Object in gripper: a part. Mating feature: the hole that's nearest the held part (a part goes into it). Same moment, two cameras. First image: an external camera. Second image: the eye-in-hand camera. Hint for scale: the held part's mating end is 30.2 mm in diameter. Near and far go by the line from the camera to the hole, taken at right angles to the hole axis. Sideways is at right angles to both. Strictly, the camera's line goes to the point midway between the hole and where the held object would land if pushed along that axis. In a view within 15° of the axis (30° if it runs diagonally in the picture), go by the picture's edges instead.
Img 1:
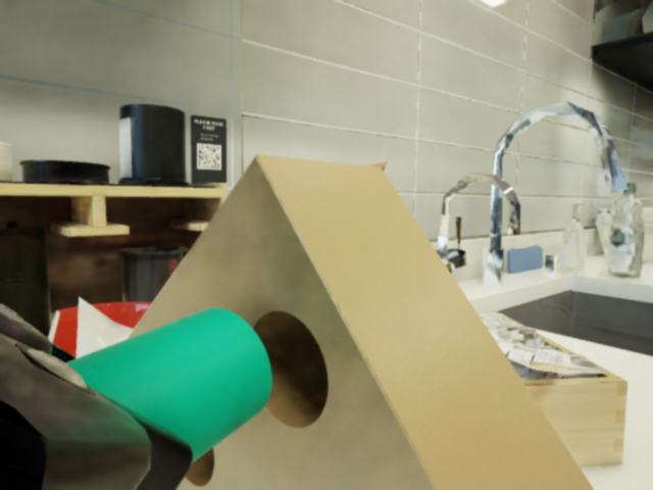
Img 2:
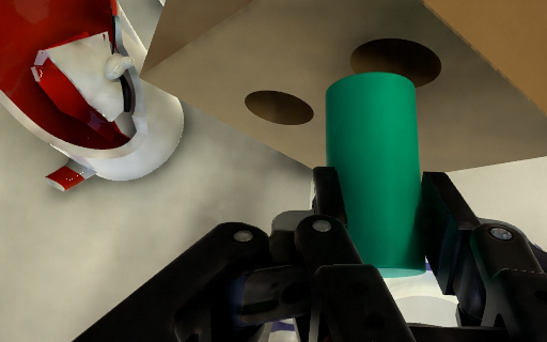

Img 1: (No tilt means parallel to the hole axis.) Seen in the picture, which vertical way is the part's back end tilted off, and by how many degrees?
Down, 10°
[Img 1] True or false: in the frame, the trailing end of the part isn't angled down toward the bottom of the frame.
False
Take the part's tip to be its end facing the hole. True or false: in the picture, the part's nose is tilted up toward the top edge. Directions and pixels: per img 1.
True
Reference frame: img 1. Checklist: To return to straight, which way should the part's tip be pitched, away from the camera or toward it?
The tip should be pitched 7° toward the camera.
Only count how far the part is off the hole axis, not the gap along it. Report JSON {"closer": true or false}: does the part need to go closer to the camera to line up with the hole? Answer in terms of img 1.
{"closer": true}
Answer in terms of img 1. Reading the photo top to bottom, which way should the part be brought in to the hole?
Toward the bottom
